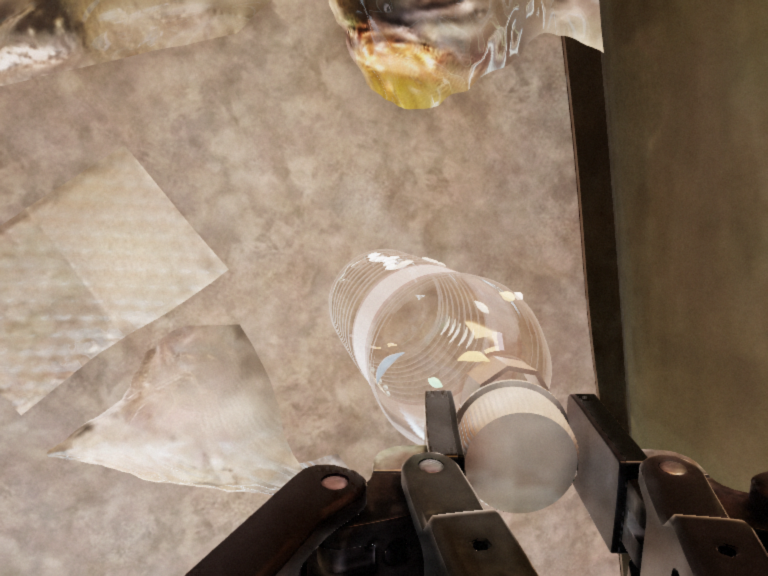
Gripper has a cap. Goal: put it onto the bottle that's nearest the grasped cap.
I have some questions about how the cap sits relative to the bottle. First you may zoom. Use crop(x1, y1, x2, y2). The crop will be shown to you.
crop(340, 300, 600, 560)
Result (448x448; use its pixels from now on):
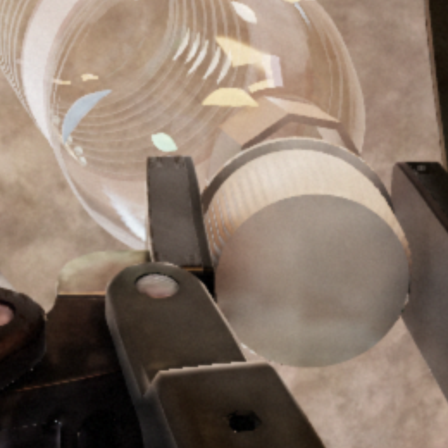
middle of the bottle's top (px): [299, 184]
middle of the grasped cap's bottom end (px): [292, 230]
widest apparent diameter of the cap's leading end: 203 px
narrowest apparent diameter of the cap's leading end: 182 px
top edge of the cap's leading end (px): [297, 136]
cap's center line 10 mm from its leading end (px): [304, 262]
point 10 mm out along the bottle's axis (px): [324, 204]
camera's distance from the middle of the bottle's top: 18.3 cm
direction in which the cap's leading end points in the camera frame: [0.02, -0.24, 0.97]
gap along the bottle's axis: 1.24 cm
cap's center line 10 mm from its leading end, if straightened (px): [320, 255]
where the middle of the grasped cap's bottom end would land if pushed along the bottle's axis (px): [262, 202]
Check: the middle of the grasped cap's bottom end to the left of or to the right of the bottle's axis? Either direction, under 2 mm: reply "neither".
left
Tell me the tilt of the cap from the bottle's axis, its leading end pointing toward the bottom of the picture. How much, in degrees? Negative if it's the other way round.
-6
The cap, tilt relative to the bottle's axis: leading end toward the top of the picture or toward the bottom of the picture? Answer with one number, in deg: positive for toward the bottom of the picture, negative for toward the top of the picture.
-6
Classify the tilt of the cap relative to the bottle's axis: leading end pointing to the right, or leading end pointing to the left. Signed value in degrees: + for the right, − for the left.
+13
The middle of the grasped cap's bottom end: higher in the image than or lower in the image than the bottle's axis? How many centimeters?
lower, 0.27 cm
